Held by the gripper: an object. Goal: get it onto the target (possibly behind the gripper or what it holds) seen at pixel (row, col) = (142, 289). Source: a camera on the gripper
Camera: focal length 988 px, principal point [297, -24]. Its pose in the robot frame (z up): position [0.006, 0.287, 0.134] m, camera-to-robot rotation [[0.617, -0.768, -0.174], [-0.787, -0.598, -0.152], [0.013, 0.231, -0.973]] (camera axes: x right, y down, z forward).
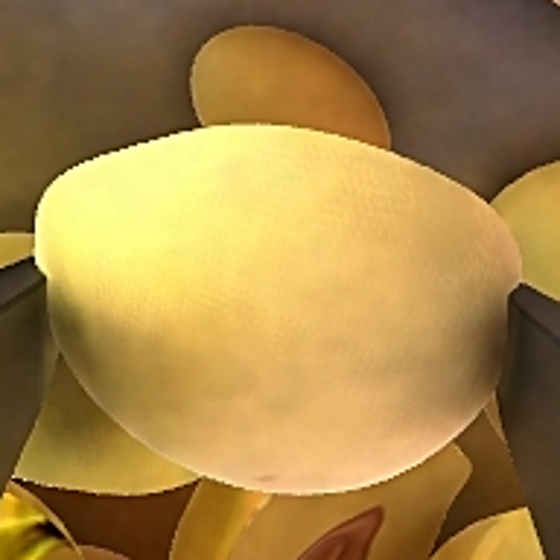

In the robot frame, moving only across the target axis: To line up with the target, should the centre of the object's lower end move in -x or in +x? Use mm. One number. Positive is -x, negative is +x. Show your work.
Move right ≈ 0.9 mm, along [0.62, -0.79, 0.00]
Move away from the camera ≈ -3.1 mm, along [-0.79, -0.62, 0.00]
x: 0.9 × 0.62 + -3.1 × -0.79 = 3.0 mm
Final answer: -3.0
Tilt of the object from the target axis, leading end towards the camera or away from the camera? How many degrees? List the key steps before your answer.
Leading end at [284, 258]
20 mm back along its center line: [280, 403]
If it were straight, that would be at [284, 342]
The difference has a component of 77.6 px away from the camera
At about 7.11 px/mm, that's 77.6 / 7.11 = 10.9 mm
Its back end leans asin(10.9 / 20) = 33° that way, so its leading end points towards the camera
Final answer: 33° towards
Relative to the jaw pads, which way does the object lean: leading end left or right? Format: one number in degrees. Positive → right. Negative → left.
-2
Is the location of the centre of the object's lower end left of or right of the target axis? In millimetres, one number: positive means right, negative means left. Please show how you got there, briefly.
Leading end at [284, 258], target at [289, 142]
Gap along the axis ≈ 33.8 mm
Pushed straight on, it lands at [284, 159]
Its miss has a component of 5.1 px left
Scale that way ≈ 5.76 px/mm
Offset = 5.1 / 5.76 = 0.9 mm
Final answer: -0.9
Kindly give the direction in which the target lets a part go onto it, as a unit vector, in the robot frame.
[0.00, 0.00, -1.00]
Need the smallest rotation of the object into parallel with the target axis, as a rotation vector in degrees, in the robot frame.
[-19, 27, 0]
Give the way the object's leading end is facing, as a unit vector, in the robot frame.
[0.44, 0.32, -0.84]
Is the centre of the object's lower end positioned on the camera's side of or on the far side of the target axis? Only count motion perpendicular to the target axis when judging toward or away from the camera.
Far side
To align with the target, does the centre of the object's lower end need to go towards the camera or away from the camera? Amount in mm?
3.1 mm towards
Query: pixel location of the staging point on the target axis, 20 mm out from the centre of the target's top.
[290, 193]
